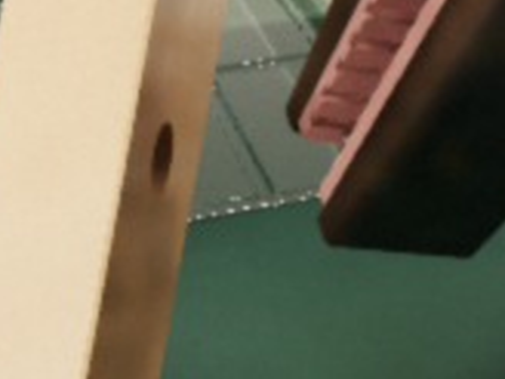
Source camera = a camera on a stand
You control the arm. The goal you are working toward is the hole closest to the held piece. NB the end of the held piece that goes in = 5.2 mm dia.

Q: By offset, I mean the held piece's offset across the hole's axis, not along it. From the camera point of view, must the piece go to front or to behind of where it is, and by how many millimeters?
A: To front, 8.1 mm
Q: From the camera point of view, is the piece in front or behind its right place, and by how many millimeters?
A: Behind, 8.1 mm
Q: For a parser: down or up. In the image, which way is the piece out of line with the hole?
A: up
